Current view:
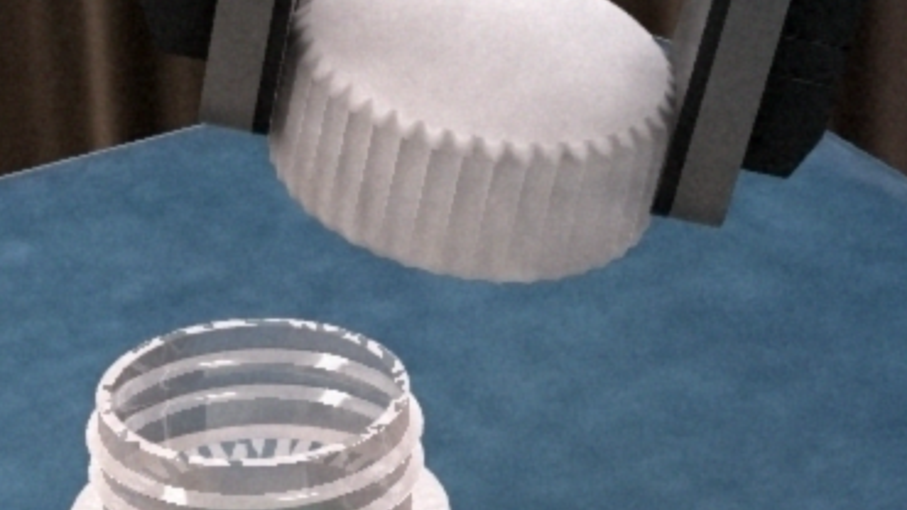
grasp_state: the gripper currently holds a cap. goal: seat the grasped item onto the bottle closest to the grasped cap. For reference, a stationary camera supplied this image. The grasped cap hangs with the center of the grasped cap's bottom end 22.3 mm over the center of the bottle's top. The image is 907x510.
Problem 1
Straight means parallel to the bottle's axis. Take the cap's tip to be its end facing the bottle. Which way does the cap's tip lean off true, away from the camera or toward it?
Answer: Away
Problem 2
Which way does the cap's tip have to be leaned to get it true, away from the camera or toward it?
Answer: Toward
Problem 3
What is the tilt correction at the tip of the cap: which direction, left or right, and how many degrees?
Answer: Right, 12°
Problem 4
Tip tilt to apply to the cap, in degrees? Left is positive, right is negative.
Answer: -12°
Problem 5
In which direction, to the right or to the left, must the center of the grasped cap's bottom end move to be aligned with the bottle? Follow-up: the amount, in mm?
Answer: left, 20.2 mm
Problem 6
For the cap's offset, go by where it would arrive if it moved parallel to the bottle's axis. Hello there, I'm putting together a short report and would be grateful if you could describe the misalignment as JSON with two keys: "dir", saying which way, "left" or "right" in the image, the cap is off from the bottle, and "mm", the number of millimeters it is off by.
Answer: {"dir": "right", "mm": 20.2}
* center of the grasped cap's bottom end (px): [460, 172]
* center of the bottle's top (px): [252, 389]
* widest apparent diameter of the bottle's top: 316 px
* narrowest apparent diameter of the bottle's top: 148 px
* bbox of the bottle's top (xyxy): [95, 318, 410, 465]
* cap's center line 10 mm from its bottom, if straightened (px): [458, 74]
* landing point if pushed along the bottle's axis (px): [463, 382]
